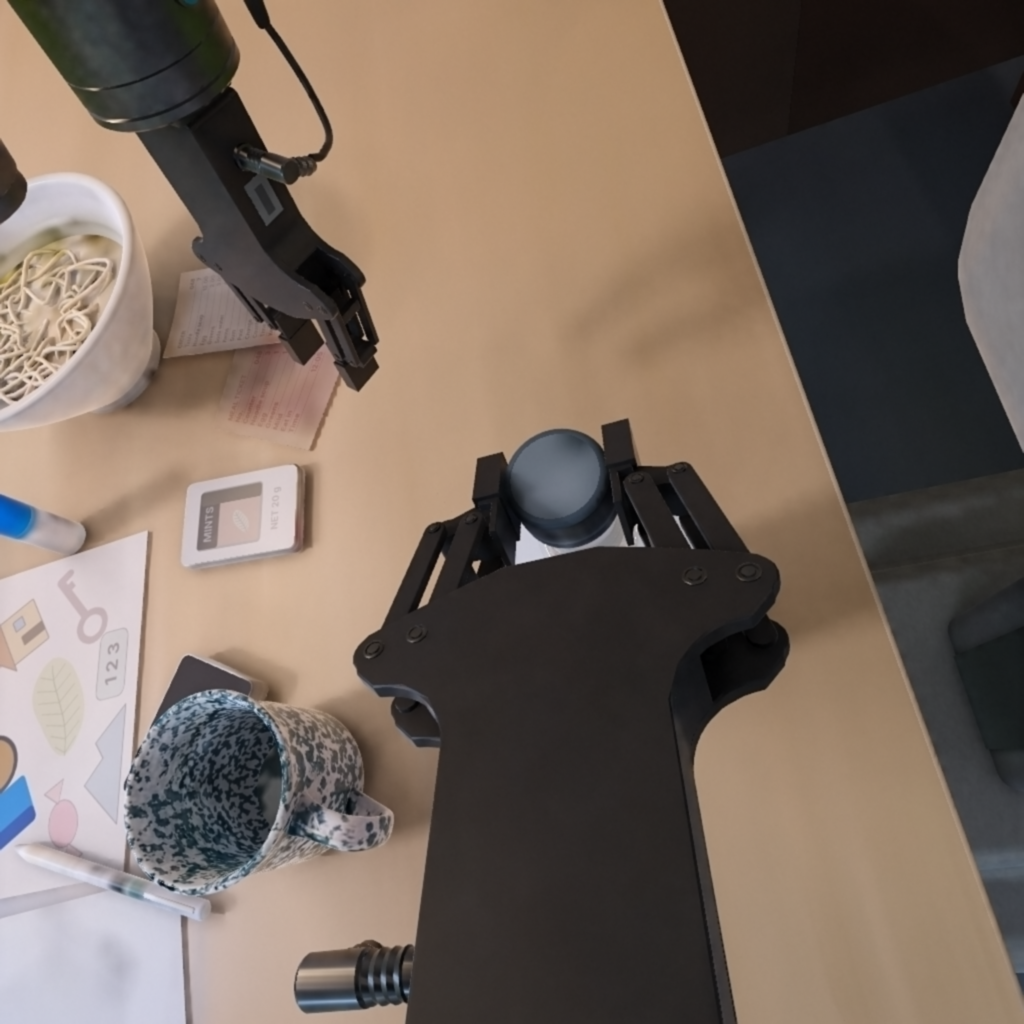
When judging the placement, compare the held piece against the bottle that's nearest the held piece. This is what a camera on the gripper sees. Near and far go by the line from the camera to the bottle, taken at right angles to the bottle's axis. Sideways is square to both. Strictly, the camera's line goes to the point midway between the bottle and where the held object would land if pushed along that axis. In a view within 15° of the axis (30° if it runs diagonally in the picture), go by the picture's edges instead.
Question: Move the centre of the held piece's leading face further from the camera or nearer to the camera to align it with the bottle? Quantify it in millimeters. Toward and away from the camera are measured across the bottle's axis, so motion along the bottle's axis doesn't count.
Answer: 2 mm nearer

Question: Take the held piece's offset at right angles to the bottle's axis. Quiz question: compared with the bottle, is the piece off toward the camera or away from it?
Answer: Away from it

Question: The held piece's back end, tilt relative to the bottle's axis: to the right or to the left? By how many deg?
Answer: 1° left

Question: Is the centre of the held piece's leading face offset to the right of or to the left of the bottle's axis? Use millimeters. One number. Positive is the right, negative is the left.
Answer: 0

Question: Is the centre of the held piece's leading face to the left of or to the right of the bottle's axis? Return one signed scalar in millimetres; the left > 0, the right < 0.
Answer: 0

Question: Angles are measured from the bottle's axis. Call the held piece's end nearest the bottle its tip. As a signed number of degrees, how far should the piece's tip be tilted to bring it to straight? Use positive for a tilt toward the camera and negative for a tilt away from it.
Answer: -3°

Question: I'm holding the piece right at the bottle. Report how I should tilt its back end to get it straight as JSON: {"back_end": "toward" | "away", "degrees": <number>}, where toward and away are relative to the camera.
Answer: {"back_end": "toward", "degrees": 3}

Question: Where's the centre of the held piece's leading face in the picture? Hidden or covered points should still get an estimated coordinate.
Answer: (569, 499)

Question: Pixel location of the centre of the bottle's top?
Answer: (578, 513)

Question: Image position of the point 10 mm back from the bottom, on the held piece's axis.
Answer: (561, 486)

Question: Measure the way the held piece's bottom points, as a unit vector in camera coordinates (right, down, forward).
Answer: [0.31, 0.35, 0.88]

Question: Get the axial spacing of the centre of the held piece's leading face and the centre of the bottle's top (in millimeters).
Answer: 7

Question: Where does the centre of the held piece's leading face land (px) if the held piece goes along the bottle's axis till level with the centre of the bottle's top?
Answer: (574, 507)

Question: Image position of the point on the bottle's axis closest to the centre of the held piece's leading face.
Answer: (573, 505)
